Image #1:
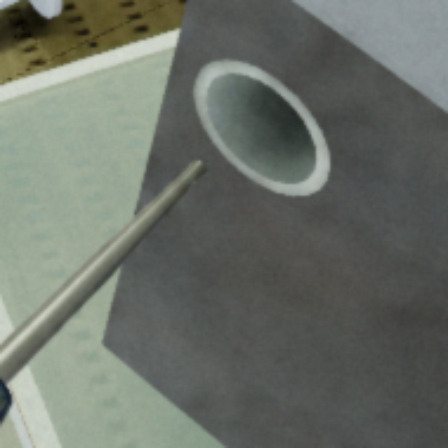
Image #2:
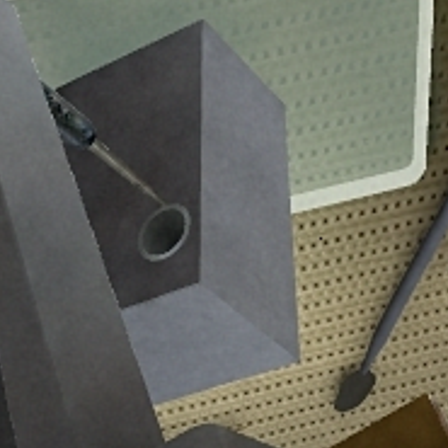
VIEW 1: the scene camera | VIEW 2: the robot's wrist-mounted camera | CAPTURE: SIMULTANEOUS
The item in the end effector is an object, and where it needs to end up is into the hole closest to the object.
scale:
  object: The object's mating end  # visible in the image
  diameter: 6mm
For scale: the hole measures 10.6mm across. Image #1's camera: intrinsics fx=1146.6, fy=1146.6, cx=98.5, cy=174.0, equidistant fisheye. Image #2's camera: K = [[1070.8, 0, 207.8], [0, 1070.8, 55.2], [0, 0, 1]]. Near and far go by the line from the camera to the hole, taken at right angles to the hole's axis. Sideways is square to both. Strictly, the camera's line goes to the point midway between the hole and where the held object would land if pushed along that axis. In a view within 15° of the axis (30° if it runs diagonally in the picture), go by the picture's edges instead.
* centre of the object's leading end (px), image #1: (204, 161)
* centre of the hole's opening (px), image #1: (260, 129)
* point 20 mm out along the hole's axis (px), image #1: (88, 301)
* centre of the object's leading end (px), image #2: (165, 204)
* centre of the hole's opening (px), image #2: (163, 231)
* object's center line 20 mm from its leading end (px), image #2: (103, 152)
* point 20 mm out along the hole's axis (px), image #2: (101, 181)
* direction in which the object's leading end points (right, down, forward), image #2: [0.56, 0.58, 0.59]
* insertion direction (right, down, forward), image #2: [0.56, 0.57, 0.60]
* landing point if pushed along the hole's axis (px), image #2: (173, 211)
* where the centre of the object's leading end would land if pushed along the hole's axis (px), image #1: (226, 140)
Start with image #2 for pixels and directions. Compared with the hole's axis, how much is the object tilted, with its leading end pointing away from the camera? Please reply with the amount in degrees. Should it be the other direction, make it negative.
-1
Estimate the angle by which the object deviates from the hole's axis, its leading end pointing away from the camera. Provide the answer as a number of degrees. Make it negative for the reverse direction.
-1
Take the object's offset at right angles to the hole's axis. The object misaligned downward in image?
No
